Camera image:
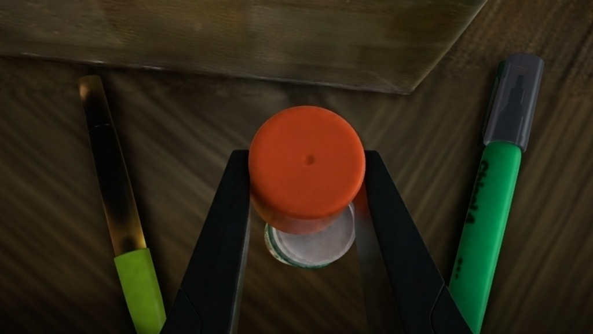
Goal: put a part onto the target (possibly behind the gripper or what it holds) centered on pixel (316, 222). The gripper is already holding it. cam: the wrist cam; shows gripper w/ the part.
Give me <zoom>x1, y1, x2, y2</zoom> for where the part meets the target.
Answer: <zoom>190, 40, 450, 300</zoom>
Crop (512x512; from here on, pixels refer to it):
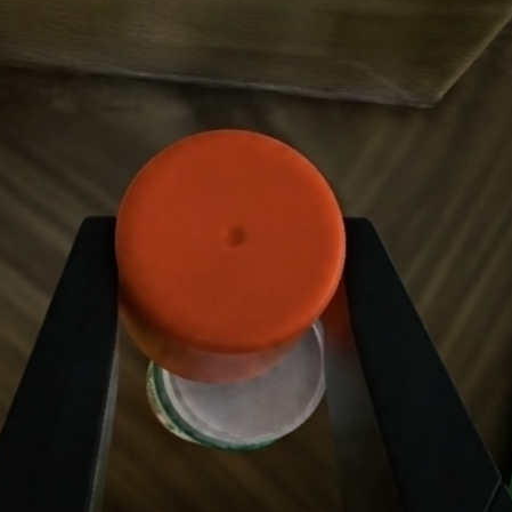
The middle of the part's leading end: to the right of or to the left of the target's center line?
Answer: left
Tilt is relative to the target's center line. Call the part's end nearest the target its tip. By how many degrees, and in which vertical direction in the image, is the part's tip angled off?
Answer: 6.2° down
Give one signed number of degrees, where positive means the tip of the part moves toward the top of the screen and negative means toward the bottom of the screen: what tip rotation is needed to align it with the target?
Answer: 6.2
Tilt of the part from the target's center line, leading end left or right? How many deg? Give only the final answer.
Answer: 0.1 degrees right
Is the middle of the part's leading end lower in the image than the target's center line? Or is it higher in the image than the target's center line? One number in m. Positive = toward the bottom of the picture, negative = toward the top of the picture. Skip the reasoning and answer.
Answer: -0.0089
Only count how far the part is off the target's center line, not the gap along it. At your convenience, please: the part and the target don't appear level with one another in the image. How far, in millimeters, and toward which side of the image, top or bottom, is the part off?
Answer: Toward the top, 8.9 mm
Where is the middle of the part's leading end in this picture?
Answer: [216, 284]
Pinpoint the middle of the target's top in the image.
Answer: [249, 360]
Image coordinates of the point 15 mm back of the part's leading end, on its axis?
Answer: [226, 254]
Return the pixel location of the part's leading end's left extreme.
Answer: [115, 283]
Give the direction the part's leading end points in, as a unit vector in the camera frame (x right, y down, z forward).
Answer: [-0.07, 0.26, 0.96]
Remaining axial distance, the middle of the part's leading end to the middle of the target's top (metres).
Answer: Unclear when looking along the axis: about 0.0020 to 0.0190 m. A look from the side would help.
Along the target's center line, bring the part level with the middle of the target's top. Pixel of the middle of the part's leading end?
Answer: [208, 295]
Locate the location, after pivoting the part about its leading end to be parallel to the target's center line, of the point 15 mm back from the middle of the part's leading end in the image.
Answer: [226, 268]
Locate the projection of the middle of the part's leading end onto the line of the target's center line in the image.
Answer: [260, 354]
